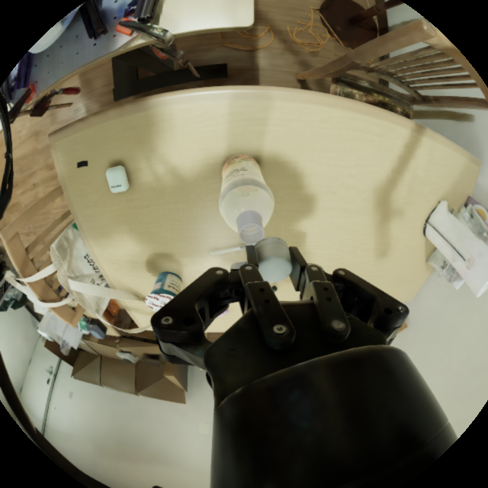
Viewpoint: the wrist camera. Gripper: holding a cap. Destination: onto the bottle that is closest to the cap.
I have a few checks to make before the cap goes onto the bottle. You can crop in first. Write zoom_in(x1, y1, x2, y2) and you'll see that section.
zoom_in(200, 200, 300, 300)
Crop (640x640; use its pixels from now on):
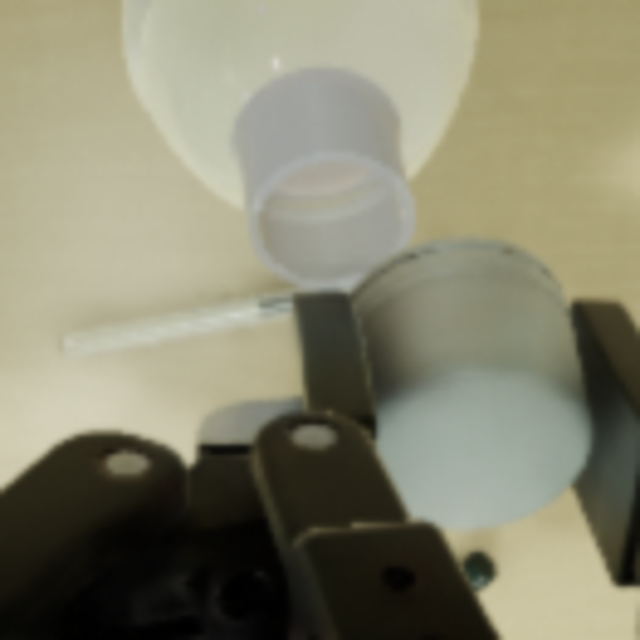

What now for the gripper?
Swing the cap's tail end 3° right, pivoting on its leading end. Shift the cap 13.4 mm left and 4.4 mm towards the camera. Then slide it straight on.
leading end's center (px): (451, 326)
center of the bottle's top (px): (332, 223)
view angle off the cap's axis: 41°
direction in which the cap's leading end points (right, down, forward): [-0.02, -0.62, 0.78]
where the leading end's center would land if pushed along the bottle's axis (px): (426, 228)
